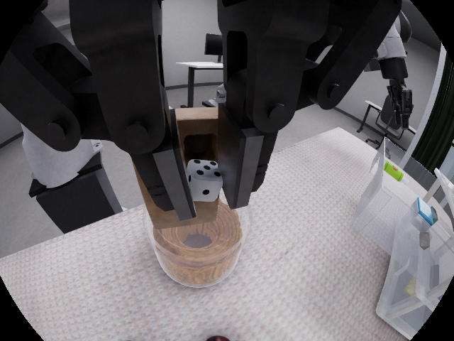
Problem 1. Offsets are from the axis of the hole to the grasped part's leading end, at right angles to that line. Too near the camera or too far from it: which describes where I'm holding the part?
Too far from it.
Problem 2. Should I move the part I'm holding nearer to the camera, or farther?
I should move it nearer.
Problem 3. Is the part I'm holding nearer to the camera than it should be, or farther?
It's farther than it should be.
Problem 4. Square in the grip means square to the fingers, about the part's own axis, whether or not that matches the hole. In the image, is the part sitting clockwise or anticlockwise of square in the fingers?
clockwise
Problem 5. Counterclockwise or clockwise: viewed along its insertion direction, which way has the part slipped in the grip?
It has slipped clockwise in the grip.
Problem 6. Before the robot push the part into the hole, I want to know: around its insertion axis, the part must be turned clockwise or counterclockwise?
Counterclockwise
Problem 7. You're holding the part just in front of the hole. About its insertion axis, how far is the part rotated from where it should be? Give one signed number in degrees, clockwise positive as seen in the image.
+14.1°
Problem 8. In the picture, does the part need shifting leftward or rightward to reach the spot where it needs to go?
It needs shifting rightward.
